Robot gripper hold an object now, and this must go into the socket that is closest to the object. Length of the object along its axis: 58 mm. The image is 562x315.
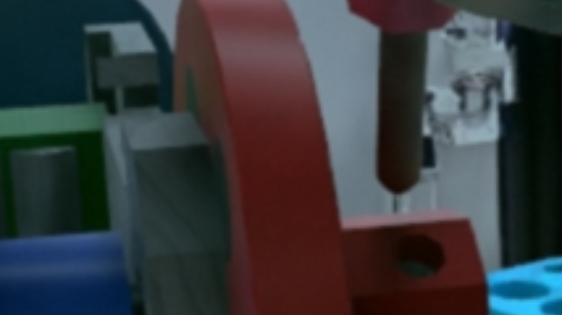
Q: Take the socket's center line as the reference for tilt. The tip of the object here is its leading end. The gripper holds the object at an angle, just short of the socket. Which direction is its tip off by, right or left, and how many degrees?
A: Right, 4.4 degrees
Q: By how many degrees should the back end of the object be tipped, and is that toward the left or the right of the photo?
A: 4.4°, toward the right.
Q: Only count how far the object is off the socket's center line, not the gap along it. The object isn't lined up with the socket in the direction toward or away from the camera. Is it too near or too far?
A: Too far
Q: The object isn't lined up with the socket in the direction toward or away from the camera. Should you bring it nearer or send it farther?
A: Nearer
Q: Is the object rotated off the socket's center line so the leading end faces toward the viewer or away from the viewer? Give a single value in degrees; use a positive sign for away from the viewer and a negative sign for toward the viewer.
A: 1.0
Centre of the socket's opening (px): (418, 256)
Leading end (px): (397, 184)
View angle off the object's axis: 39.0°
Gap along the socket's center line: 1.3 mm
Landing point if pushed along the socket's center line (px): (396, 191)
